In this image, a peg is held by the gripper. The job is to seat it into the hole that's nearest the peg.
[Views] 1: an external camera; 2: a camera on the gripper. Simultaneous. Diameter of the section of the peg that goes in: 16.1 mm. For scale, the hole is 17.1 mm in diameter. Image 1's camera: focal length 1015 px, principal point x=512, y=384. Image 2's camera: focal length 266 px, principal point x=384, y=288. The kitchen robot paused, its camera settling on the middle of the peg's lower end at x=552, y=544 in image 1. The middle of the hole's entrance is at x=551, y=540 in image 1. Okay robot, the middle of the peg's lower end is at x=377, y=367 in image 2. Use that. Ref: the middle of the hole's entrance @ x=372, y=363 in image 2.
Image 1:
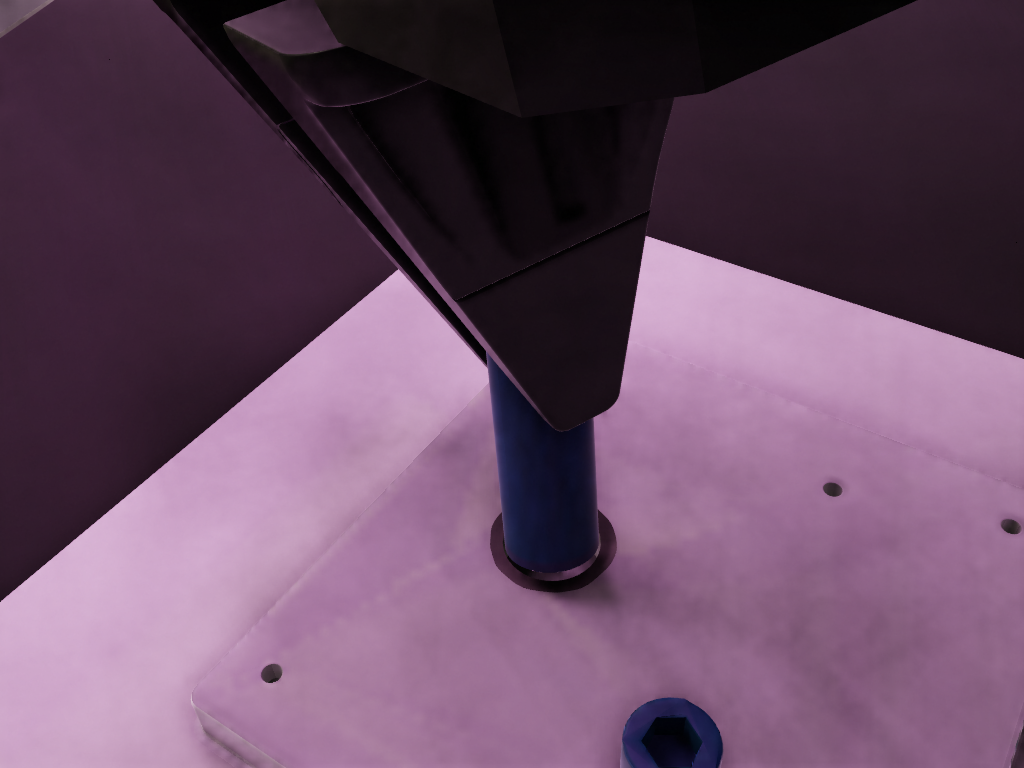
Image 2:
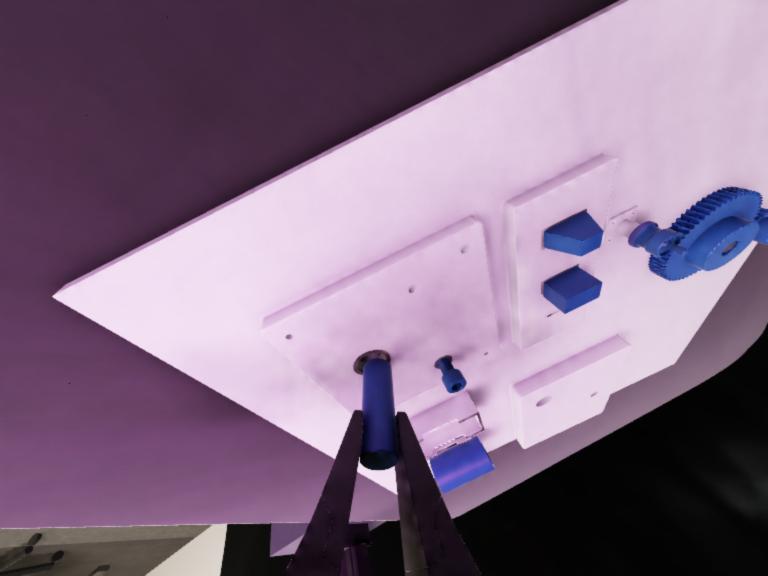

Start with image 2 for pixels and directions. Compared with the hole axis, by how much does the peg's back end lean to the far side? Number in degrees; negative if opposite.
-8
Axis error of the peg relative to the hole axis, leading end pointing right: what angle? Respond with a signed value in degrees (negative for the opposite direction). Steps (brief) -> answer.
Leading end at x=377, y=367
30 mm back along its center line: x=378, y=417
If it were straight, that would be at x=393, y=418
The difference has a component of 13.3 px left
At about 2.12 px/mm, that's 13.3 / 2.12 = 6.3 mm
Its back end leans asin(6.3 / 30) = 12° that way, so its leading end points right
Answer: 12
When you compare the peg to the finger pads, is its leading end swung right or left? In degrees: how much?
0 deg
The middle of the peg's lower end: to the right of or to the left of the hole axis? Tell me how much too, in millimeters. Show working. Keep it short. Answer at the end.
Leading end at x=377, y=367, hole at x=372, y=363
Gap along the axis ≈ 2.6 mm
Pushed straight in, it lands at x=376, y=364
Its miss has a component of 3.7 px right
Scale that way ≈ 1.76 px/mm
Offset = 3.7 / 1.76 = 2.1 mm
Answer: Right, 2.1 mm
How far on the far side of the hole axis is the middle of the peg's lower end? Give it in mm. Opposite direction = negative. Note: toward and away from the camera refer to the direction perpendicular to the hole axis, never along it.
2.0
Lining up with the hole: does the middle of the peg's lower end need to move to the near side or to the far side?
Near side
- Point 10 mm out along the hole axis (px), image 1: x=551, y=503
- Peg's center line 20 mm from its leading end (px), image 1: x=545, y=445
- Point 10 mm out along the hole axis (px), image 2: x=376, y=377
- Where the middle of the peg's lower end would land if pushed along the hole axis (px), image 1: x=552, y=554
